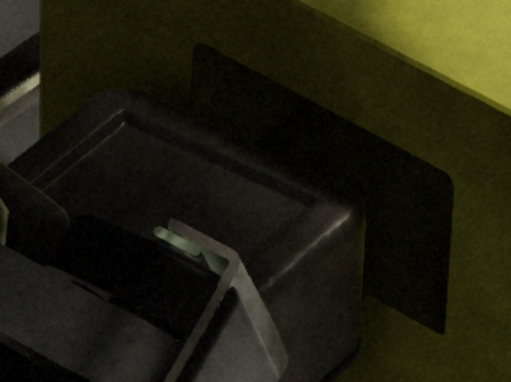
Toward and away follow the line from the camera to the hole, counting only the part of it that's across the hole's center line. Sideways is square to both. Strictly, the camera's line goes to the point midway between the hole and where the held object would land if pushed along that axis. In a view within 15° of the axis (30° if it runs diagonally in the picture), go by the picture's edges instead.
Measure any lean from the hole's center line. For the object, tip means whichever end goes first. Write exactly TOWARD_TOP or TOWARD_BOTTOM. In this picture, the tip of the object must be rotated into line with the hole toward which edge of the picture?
TOWARD_BOTTOM
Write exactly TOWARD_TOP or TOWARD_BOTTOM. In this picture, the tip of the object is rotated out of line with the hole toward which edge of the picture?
TOWARD_TOP
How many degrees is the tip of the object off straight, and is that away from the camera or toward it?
2.1°, away from the camera
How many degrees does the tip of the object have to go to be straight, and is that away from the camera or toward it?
2.1°, toward the camera
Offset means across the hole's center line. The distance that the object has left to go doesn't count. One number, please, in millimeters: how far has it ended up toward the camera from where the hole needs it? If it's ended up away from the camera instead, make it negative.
-12.0 mm
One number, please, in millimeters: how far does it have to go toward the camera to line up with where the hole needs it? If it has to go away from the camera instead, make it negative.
+12.0 mm
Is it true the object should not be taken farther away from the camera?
Yes
